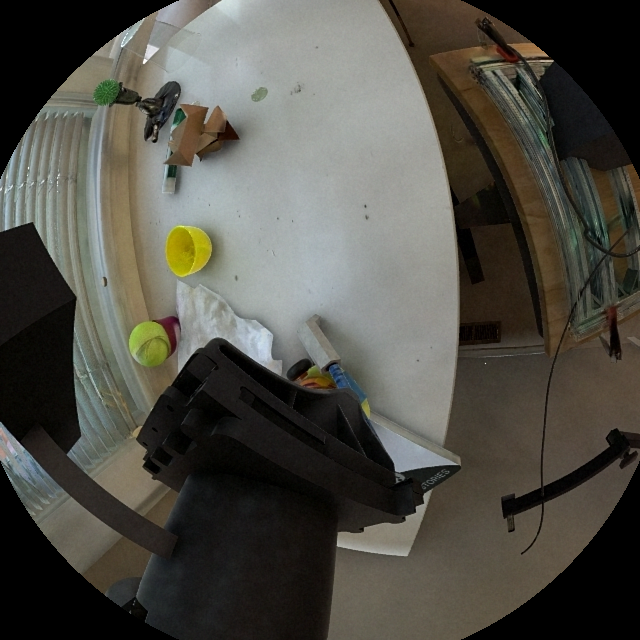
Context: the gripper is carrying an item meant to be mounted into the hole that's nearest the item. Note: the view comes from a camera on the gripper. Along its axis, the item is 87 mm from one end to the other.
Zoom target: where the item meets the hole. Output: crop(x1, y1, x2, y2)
crop(280, 320, 380, 420)
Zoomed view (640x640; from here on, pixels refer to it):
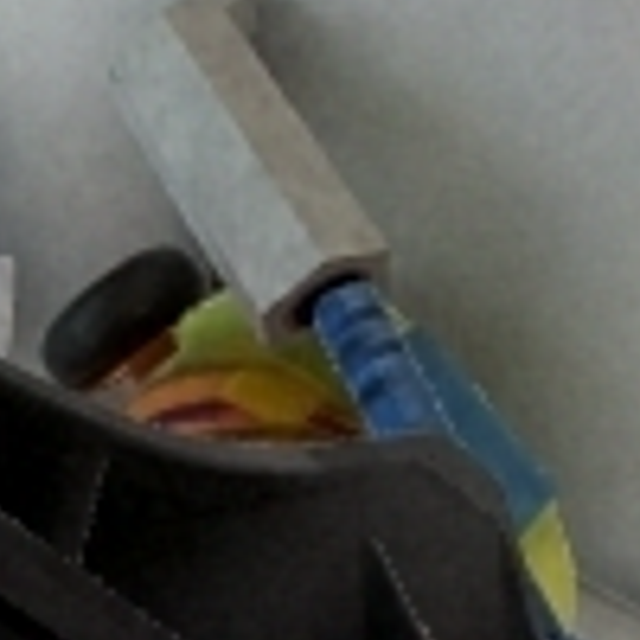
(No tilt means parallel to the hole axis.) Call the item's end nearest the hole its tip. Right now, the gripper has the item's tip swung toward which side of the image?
Right
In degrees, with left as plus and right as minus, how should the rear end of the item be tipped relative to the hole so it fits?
-5°
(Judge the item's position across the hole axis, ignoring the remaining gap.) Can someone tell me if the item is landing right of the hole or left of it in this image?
It's landing right of it.
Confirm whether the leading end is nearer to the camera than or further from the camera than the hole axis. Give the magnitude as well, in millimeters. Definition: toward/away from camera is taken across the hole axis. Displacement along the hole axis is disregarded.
0.0 mm
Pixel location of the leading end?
(343, 303)
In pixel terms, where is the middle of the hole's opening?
(327, 300)
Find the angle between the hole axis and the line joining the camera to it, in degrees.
65
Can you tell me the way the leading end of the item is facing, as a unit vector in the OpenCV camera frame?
[-0.37, -0.65, 0.66]
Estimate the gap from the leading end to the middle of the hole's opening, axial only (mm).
1.6
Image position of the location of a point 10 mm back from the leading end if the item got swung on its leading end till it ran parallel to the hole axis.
(384, 365)
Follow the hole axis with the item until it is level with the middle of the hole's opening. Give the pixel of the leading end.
(337, 293)
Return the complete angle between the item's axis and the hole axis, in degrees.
7
